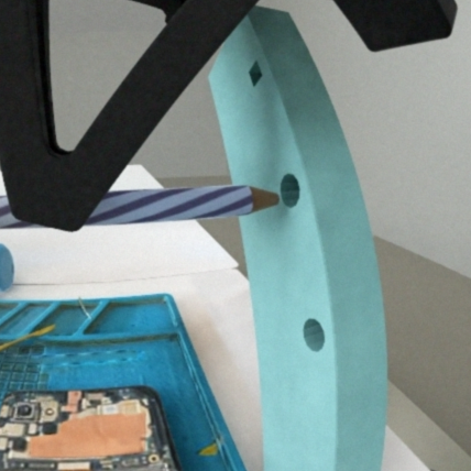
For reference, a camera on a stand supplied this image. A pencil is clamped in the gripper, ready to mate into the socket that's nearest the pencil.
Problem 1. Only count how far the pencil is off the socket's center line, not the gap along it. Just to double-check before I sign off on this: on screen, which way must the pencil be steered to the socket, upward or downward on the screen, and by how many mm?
Upward, 2 mm
